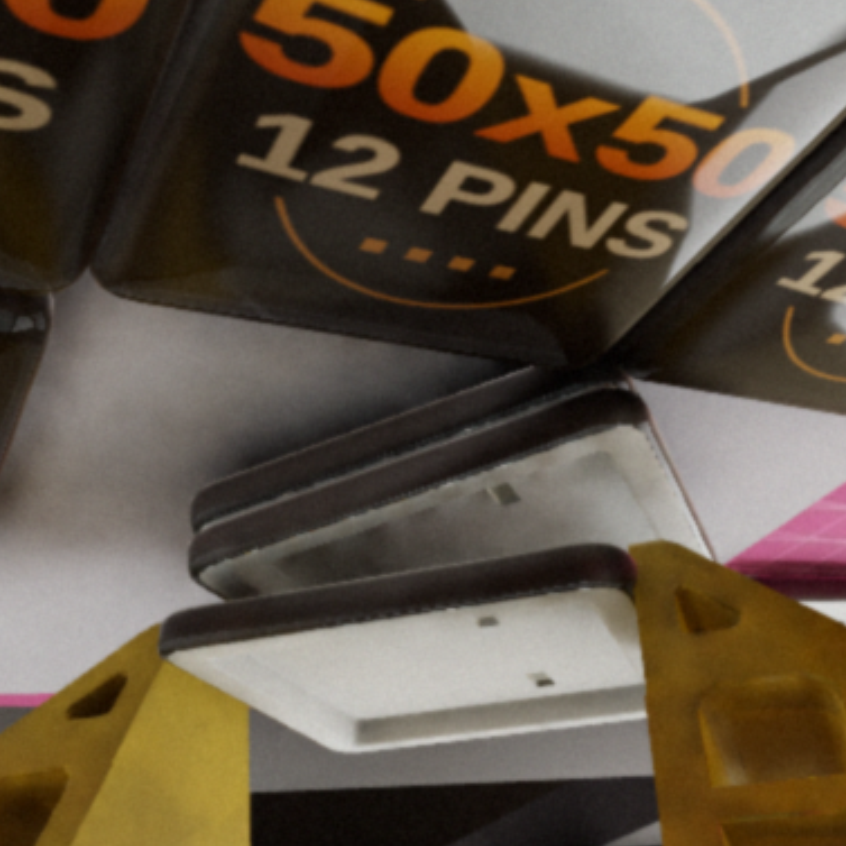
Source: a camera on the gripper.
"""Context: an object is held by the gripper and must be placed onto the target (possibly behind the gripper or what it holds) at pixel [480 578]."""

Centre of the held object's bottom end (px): (449, 632)
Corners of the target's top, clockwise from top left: (169, 574), (649, 410), (727, 581), (369, 689)
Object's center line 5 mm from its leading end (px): (452, 675)
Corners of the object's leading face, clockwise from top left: (170, 597), (606, 523), (680, 661), (343, 706)
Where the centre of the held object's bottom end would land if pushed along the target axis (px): (444, 603)
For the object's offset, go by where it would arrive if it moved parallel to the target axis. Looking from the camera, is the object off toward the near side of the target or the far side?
Far side
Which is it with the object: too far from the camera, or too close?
Too far from the camera, 5.2 mm.
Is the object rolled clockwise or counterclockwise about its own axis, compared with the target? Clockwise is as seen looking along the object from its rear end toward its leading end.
Clockwise
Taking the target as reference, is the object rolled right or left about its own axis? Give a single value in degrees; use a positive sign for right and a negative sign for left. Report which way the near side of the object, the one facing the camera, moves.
2
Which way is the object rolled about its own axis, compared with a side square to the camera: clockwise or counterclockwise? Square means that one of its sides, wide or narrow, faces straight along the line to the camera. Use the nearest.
Counterclockwise
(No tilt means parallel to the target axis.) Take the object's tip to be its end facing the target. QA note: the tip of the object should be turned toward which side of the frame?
Left
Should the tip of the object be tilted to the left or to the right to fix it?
The tip should be tilted to the left.
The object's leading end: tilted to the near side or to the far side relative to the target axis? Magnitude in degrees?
1° to the near side
